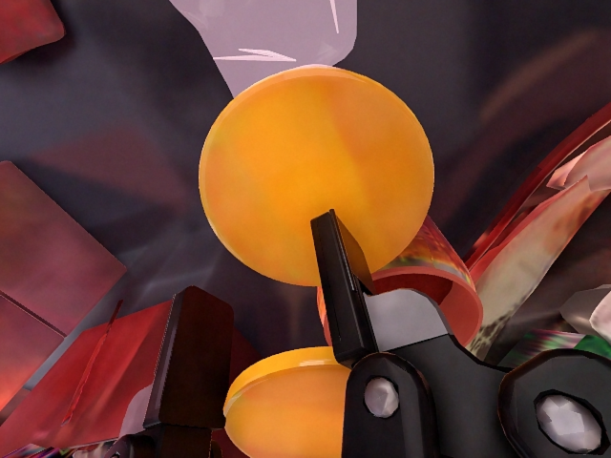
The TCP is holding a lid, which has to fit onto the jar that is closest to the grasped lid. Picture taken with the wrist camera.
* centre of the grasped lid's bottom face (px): (334, 418)
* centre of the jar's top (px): (400, 328)
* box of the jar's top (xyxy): [323, 269, 484, 371]
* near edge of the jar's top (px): (396, 270)
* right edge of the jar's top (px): (483, 318)
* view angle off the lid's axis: 64°
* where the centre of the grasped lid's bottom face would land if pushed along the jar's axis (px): (329, 329)
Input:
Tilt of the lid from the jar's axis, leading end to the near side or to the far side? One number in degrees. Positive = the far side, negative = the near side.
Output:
3
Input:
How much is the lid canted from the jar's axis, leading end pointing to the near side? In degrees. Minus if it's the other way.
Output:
-3
